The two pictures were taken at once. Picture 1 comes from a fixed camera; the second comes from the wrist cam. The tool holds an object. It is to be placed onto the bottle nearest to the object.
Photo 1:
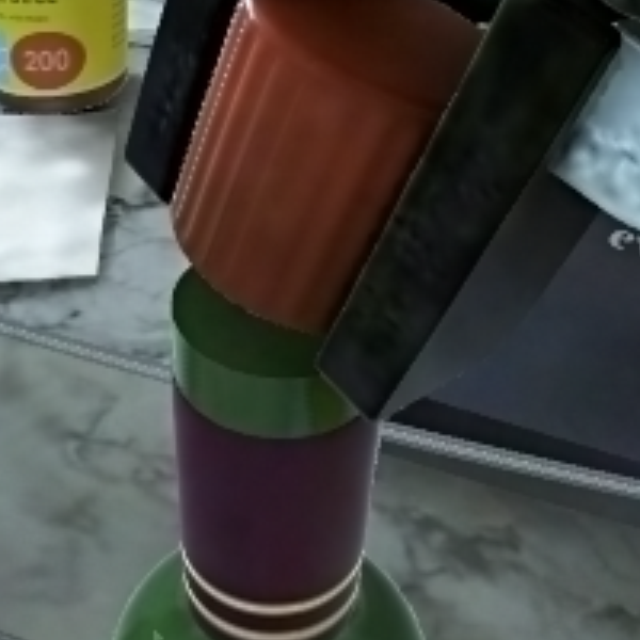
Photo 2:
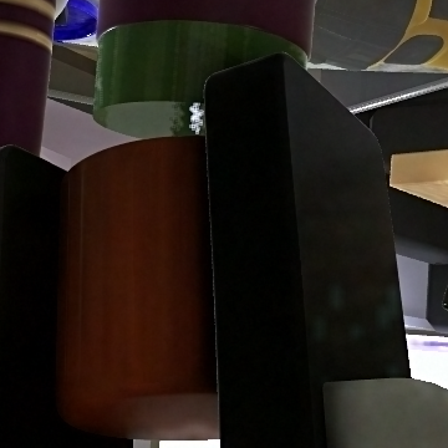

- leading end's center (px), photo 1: (300, 239)
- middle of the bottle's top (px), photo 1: (281, 300)
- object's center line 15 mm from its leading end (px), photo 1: (363, 101)
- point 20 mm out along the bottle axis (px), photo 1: (293, 106)
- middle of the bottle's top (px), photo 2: (197, 127)
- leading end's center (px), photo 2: (185, 189)
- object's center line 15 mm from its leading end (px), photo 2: (189, 342)
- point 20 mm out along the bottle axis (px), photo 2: (180, 333)
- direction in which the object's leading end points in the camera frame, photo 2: [-0.03, -0.91, 0.41]
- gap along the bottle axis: 6.4 mm
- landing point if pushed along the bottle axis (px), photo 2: (191, 123)
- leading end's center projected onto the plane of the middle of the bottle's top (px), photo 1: (296, 295)

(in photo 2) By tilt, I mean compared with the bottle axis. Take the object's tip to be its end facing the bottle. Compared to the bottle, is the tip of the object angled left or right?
Left.

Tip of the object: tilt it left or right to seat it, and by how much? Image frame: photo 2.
Right by 6°

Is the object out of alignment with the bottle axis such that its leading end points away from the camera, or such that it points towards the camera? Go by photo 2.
away

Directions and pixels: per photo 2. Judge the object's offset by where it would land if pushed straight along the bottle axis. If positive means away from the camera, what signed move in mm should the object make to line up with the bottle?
+1.5 mm

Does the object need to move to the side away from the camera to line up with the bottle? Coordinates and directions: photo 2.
Yes

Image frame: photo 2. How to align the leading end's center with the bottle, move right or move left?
right

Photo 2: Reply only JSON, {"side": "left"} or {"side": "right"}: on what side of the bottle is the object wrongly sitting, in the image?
{"side": "left"}
